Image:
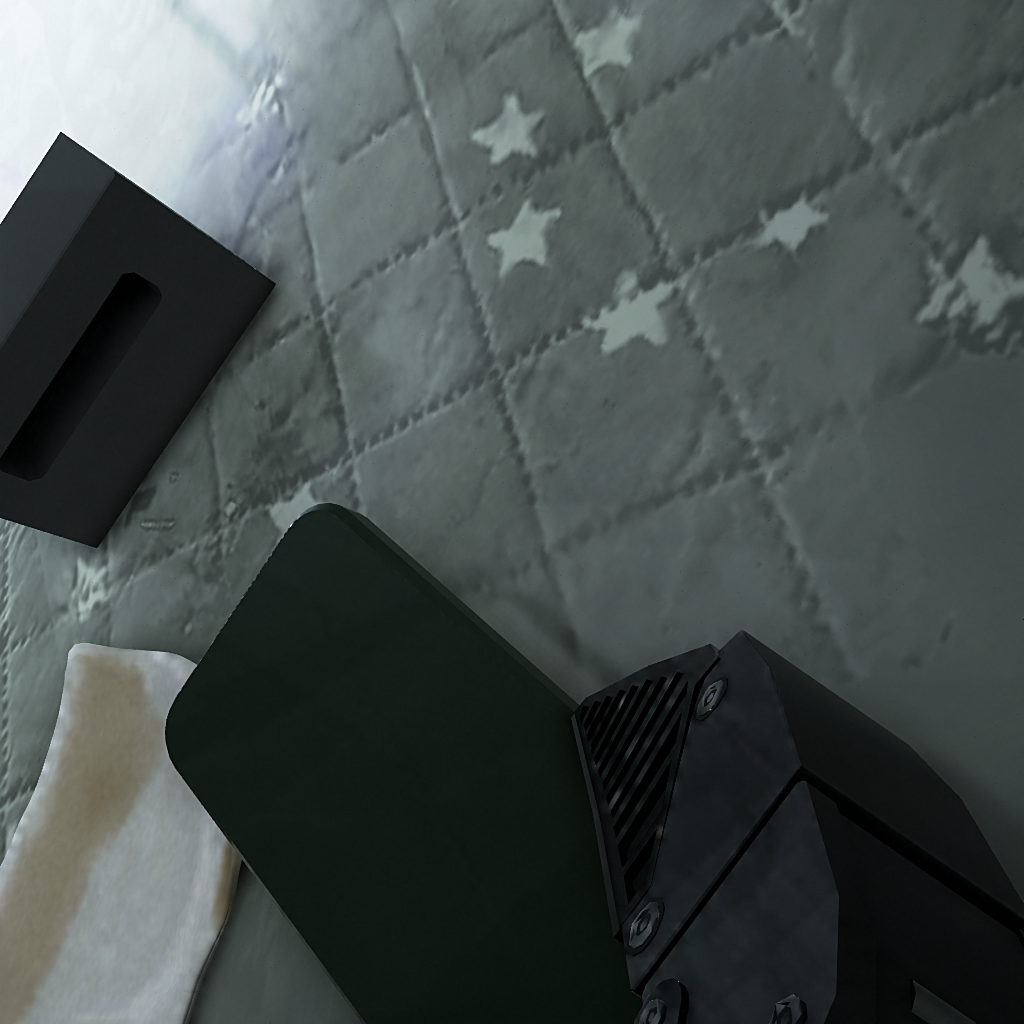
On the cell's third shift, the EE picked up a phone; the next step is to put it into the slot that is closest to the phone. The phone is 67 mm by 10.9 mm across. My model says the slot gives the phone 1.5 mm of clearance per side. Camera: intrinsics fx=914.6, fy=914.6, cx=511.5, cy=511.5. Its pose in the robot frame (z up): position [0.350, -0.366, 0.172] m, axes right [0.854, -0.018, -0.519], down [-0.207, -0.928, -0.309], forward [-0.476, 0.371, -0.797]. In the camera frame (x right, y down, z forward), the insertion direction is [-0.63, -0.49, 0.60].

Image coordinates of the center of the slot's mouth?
[81, 379]
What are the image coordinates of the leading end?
[243, 613]
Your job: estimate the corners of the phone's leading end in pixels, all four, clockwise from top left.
[299, 503], [328, 513], [191, 716], [158, 714]
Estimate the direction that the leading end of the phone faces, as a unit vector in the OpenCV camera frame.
[-0.68, -0.52, 0.51]
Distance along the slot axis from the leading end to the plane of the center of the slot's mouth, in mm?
113 mm
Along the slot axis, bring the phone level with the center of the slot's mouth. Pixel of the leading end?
[69, 396]
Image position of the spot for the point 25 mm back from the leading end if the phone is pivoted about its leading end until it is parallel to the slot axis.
[299, 682]
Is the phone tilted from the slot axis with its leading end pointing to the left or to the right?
Left
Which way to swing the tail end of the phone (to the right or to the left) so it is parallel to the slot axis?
Left
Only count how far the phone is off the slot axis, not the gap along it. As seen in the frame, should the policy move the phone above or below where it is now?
Above
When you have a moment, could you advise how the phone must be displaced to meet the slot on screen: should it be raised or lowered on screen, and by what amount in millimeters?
Raised, 4 mm
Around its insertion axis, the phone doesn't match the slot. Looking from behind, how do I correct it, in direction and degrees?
Clockwise by 2°
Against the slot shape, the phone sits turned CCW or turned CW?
CCW
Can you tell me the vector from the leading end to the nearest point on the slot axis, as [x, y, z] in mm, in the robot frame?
[4.4, 4.5, -0.1]
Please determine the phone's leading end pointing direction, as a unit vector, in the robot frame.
[-0.72, 0.69, 0.10]
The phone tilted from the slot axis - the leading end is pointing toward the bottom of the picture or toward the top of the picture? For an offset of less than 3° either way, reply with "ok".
Up
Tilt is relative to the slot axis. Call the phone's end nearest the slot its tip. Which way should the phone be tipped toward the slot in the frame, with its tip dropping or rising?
dropping
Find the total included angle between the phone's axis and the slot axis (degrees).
6
